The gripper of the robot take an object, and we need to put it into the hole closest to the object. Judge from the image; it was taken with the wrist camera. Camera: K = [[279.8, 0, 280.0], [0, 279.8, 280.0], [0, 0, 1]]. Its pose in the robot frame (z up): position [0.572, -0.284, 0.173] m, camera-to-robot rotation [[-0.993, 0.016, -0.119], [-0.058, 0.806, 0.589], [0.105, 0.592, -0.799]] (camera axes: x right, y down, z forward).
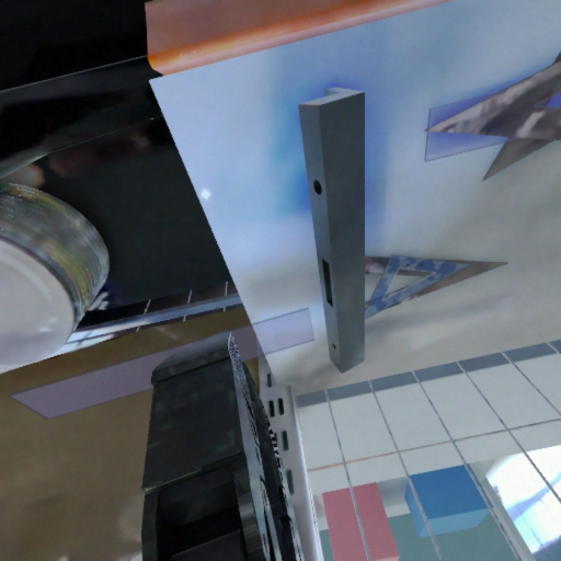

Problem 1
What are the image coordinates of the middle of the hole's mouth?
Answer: [327, 283]
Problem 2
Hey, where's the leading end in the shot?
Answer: [311, 324]
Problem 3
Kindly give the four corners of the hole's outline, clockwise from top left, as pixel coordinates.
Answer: [321, 258], [328, 263], [333, 307], [326, 301]
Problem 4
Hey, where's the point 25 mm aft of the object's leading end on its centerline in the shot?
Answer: [269, 337]
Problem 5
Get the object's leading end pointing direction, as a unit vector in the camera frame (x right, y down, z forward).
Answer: [0.96, -0.27, 0.05]
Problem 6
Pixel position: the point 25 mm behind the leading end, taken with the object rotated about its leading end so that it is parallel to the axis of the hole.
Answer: [272, 344]
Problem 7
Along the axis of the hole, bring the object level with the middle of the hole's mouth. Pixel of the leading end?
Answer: [339, 310]
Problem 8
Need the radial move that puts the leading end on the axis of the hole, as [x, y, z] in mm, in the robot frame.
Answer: [6.8, -11.9, -10.0]
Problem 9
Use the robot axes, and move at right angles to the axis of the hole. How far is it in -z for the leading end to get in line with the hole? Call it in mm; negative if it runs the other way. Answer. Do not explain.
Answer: 10.0
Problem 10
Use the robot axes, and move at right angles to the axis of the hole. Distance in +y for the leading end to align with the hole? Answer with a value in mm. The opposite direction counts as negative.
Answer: -11.9
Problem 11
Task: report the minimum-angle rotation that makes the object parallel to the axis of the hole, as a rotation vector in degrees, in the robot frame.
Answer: [4, -14, 0]
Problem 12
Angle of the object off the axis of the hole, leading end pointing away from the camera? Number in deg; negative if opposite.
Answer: -10
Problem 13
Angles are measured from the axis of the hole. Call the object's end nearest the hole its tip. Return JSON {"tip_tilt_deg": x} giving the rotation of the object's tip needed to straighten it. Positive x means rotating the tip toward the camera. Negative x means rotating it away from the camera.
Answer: {"tip_tilt_deg": -10}
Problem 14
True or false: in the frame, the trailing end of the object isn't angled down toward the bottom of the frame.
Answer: True
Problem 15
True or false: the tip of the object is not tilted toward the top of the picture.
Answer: True
